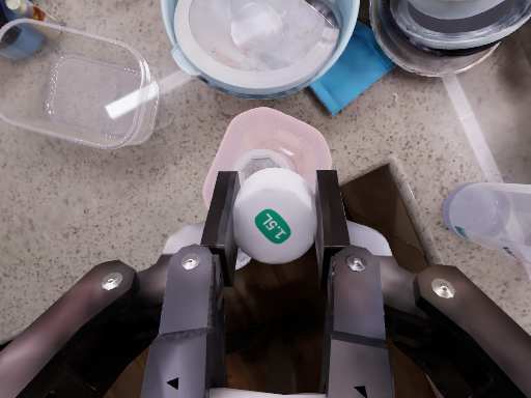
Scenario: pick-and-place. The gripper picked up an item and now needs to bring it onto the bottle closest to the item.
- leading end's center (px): (275, 205)
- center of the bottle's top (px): (262, 179)
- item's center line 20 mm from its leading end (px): (273, 225)
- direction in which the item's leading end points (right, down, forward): [0.07, -0.32, 0.94]
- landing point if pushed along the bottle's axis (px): (276, 198)
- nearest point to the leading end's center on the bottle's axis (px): (258, 182)
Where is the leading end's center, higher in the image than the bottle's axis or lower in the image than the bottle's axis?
lower
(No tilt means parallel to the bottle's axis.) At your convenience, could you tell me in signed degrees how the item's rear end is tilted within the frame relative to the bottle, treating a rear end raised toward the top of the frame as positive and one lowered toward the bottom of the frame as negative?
-13°
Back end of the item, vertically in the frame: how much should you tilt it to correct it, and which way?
13°, up
